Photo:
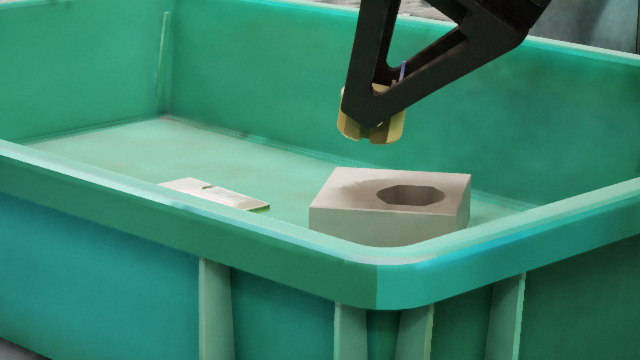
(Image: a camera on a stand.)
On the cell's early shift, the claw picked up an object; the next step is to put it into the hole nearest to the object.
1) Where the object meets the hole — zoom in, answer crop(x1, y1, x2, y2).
crop(230, 20, 490, 280)
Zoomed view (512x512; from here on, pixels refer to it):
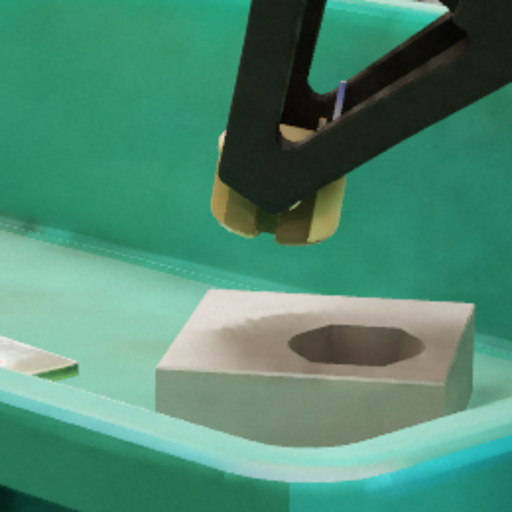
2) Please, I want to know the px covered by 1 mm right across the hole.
4.8
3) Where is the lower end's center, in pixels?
(272, 227)
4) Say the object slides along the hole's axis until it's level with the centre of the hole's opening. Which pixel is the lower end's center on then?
(270, 337)
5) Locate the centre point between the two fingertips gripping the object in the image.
(258, 174)
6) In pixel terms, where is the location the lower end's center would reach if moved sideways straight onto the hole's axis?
(359, 233)
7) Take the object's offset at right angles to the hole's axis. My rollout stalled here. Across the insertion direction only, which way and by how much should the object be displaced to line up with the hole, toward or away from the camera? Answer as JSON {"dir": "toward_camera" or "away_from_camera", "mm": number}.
{"dir": "toward_camera", "mm": 4.1}
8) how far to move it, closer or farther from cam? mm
closer, 4.1 mm
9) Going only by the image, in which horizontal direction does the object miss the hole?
Leftward
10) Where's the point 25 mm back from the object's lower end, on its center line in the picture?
(292, 113)
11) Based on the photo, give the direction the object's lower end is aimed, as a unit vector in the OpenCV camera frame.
[-0.16, 0.92, 0.35]
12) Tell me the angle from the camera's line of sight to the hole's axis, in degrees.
74°
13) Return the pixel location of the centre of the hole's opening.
(356, 345)
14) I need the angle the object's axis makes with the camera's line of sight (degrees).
71°
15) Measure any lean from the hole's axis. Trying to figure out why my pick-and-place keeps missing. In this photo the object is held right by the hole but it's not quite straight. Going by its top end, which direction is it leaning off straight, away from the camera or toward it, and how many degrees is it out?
Toward the camera, 5°
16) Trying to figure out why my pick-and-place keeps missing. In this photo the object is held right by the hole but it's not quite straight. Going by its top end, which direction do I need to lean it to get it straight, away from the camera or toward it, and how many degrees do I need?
Away from the camera, 5°
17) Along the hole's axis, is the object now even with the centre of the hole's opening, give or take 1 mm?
No
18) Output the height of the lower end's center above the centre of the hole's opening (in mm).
23.7 mm
